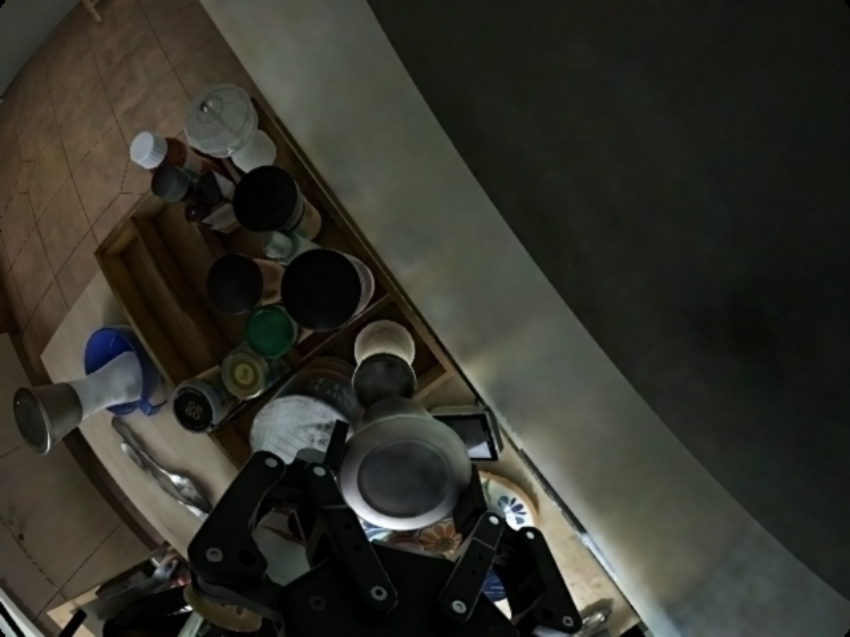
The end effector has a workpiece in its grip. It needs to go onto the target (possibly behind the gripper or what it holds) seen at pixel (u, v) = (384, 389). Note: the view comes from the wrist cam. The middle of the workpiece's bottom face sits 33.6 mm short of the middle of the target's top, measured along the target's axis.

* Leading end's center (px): (396, 432)
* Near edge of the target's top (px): (383, 358)
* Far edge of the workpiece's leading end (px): (397, 466)
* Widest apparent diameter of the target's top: 62 px
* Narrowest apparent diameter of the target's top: 58 px
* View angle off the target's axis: 17°
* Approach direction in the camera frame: [-0.11, -0.11, 0.99]
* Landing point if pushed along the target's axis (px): (394, 413)
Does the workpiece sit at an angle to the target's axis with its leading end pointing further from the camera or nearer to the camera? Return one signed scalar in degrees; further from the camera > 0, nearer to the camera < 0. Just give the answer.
+2
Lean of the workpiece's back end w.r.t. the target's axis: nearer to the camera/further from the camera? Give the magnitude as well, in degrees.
Nearer, 2°
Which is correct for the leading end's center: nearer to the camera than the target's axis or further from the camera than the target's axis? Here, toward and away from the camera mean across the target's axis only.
Further
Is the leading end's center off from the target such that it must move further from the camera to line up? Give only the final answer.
No
